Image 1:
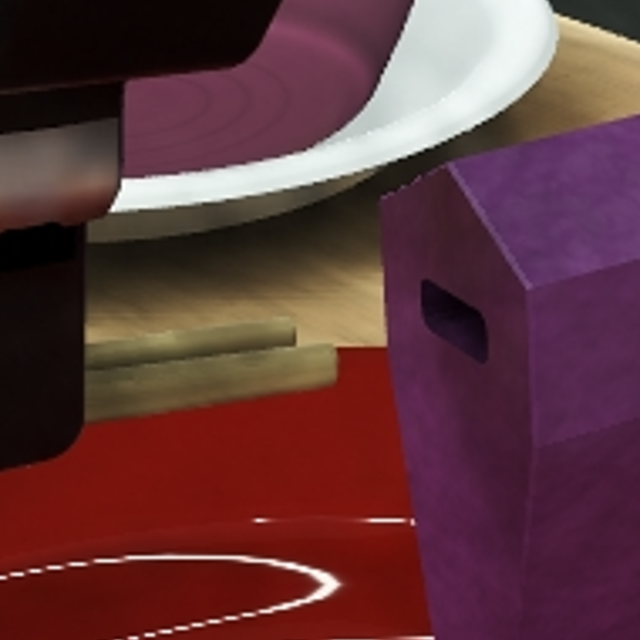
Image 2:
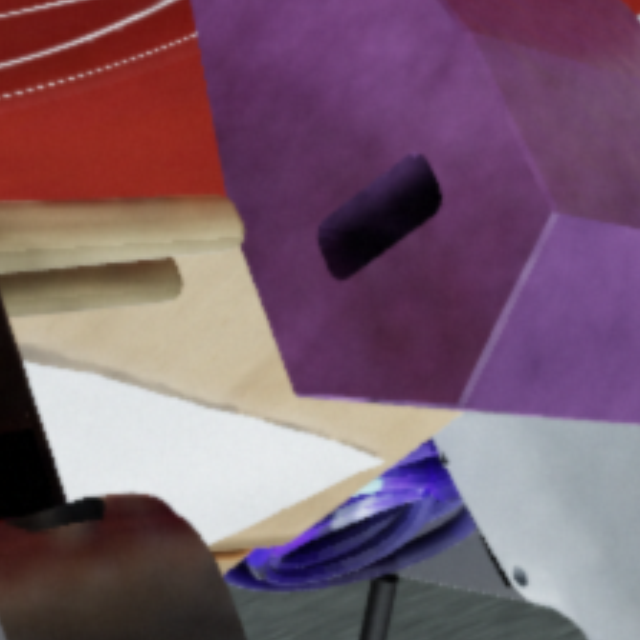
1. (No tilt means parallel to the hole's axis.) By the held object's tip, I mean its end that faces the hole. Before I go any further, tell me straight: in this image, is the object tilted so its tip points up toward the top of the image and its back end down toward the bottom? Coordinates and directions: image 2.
Yes

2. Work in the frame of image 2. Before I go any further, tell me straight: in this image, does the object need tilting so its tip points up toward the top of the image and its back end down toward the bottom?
No

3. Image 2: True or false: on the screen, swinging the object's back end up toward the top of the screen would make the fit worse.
False

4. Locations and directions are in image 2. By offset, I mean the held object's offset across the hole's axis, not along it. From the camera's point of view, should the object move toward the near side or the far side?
Toward the near side.

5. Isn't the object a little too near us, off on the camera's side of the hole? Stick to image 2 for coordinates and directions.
No

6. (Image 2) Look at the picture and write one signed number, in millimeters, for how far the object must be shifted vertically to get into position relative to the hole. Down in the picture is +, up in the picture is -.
-4.8 mm

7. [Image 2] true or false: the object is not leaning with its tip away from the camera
false

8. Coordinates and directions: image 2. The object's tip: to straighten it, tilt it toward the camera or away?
Toward, by 3°.

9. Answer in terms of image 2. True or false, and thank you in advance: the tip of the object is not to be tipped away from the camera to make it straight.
True
